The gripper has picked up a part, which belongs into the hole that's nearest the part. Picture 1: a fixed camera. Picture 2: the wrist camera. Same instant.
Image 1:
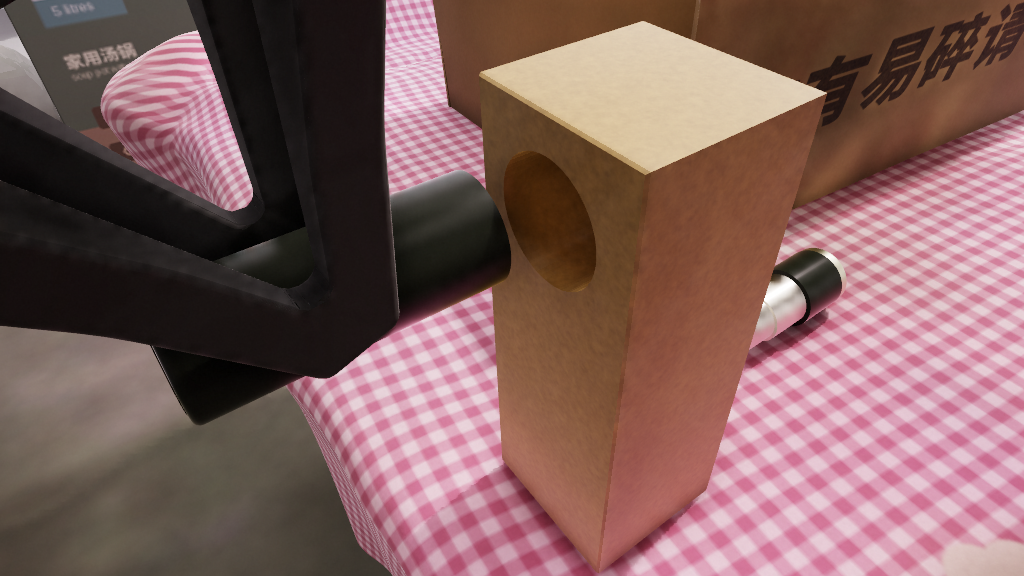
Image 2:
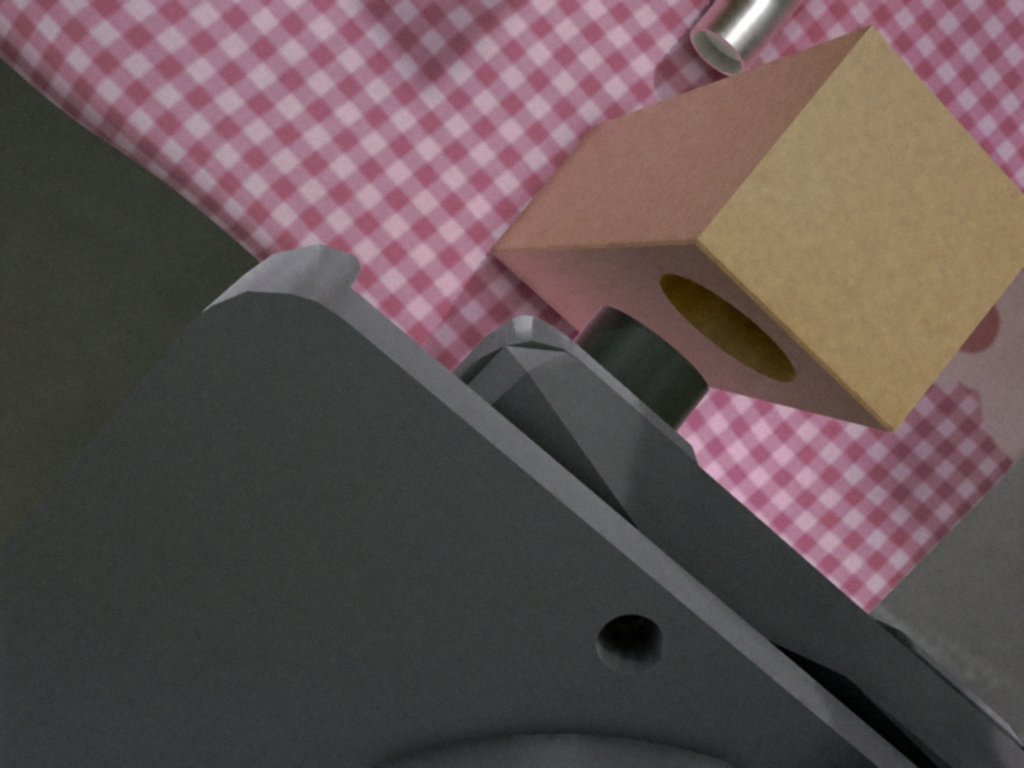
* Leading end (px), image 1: (476, 227)
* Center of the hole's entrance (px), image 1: (546, 223)
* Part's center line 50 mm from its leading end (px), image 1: (185, 351)
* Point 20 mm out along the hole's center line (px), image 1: (449, 267)
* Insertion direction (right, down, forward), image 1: [0.81, -0.40, 0.42]
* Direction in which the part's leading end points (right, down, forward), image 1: [0.81, -0.39, 0.43]
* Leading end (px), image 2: (653, 349)
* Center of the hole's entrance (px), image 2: (726, 328)
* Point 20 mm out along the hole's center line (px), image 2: (647, 426)
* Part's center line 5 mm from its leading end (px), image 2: (633, 374)
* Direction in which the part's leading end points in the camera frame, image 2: [0.63, -0.77, 0.09]
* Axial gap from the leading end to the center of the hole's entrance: 0.0102 m
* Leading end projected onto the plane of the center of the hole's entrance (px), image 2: (694, 299)
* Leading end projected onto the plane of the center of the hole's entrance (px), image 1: (523, 207)
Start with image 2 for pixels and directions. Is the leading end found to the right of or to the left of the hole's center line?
Left
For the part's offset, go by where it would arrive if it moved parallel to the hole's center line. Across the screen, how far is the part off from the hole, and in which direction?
6.7 mm to the left
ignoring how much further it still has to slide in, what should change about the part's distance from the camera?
make it farther
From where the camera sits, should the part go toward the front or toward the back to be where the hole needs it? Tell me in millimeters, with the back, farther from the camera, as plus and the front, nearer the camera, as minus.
+2.1 mm
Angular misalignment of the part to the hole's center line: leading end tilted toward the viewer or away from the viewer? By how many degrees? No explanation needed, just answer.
Away, 0.4 degrees
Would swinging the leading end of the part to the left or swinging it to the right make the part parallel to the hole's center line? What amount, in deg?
Right, 0.4 degrees
